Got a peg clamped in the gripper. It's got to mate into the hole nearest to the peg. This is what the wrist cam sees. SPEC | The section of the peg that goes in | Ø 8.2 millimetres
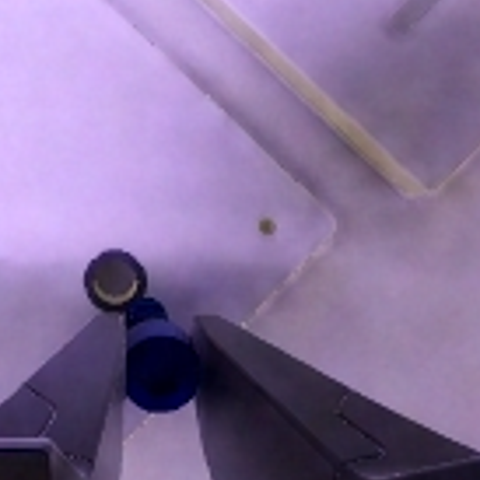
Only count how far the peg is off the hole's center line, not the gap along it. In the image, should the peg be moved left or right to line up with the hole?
Left
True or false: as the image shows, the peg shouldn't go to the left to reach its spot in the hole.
False
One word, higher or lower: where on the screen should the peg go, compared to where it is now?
higher
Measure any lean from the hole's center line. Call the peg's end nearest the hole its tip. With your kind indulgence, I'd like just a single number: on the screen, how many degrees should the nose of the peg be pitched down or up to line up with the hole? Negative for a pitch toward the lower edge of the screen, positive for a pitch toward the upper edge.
-7.9°
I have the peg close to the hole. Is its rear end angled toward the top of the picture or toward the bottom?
Bottom
